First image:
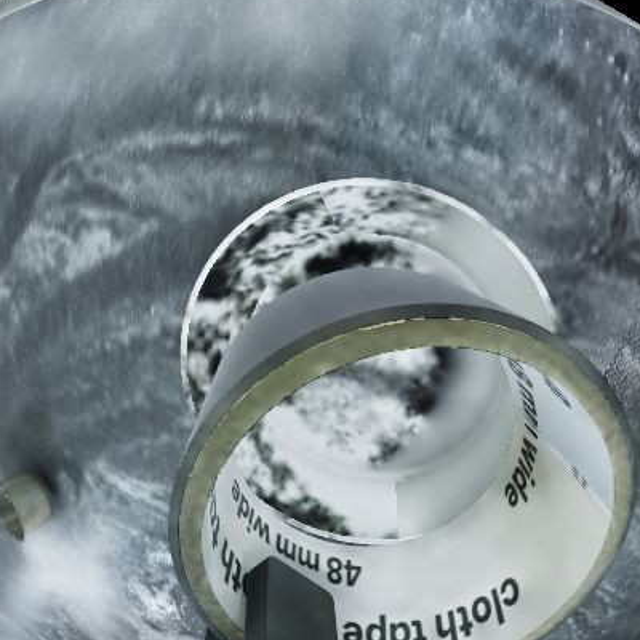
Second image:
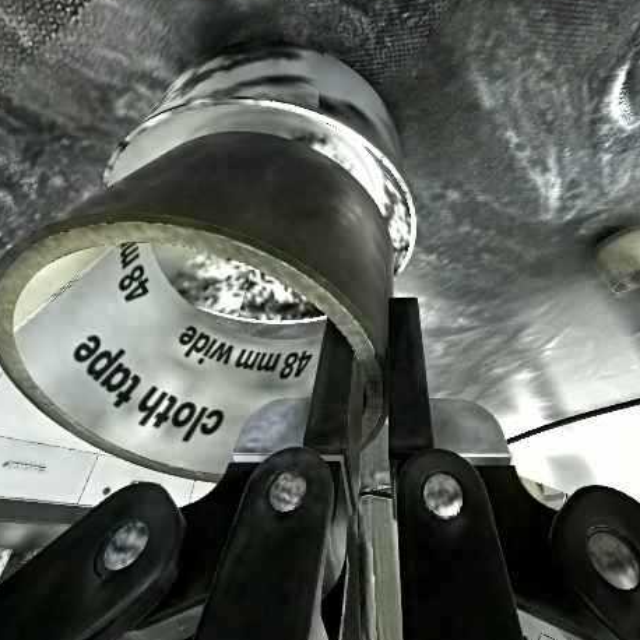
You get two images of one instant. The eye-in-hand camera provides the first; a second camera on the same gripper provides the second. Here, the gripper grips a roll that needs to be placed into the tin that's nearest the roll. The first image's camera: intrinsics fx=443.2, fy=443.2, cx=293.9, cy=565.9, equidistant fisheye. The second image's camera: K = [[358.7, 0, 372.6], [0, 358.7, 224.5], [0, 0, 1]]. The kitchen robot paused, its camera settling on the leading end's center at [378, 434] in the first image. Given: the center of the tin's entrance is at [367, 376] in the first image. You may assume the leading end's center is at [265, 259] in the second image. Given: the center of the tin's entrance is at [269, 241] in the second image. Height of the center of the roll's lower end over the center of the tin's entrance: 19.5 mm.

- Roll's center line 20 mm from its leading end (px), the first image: [393, 474]
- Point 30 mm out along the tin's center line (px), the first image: [358, 405]
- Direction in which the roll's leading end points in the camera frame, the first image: [-0.01, -0.68, 0.73]
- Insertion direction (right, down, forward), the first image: [0.22, -0.60, 0.77]
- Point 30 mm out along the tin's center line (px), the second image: [257, 304]
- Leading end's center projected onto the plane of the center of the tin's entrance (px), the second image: [273, 220]
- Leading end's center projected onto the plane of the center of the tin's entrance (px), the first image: [381, 412]

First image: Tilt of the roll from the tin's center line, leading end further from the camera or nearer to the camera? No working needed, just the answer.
Nearer

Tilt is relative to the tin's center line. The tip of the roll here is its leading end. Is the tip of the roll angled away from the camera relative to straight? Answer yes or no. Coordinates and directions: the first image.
no

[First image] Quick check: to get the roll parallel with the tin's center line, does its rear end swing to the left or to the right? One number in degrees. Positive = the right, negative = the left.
-14.2

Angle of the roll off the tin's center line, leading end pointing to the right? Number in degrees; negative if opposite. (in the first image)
-14.2

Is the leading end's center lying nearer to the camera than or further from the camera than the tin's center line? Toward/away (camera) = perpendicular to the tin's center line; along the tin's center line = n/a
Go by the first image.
Further

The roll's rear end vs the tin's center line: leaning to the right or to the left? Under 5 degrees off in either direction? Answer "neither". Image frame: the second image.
Left
